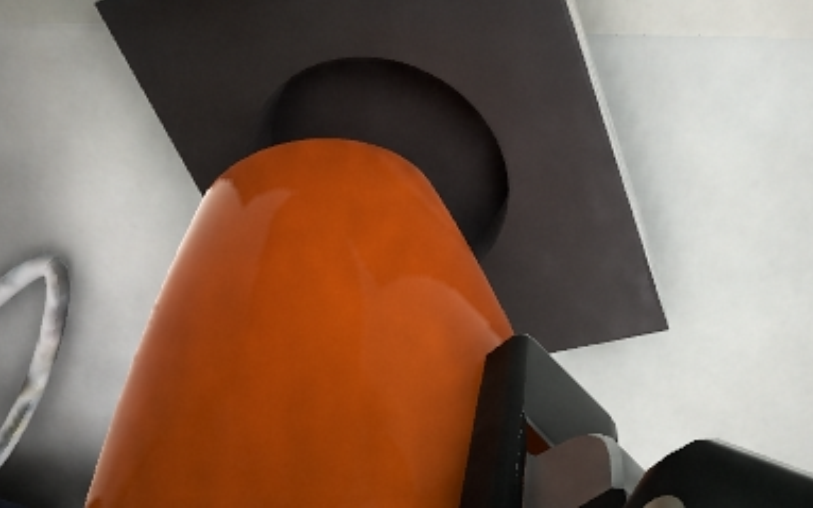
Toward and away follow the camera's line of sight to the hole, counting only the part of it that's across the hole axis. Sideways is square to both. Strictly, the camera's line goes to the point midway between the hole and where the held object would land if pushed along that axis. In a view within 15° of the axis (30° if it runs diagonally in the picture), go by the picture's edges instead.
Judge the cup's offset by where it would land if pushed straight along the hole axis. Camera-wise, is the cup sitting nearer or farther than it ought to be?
farther

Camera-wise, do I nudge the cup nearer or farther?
nearer

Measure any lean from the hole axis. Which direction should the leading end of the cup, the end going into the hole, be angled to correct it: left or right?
right

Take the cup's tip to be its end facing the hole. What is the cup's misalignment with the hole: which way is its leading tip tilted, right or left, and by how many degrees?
Left, 24 degrees

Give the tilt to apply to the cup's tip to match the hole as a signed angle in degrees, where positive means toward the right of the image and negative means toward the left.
+24°

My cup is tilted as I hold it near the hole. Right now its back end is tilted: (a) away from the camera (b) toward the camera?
a

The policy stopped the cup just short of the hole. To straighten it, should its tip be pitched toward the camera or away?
Its tip should be pitched away from the camera.

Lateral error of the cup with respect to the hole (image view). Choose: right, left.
Left
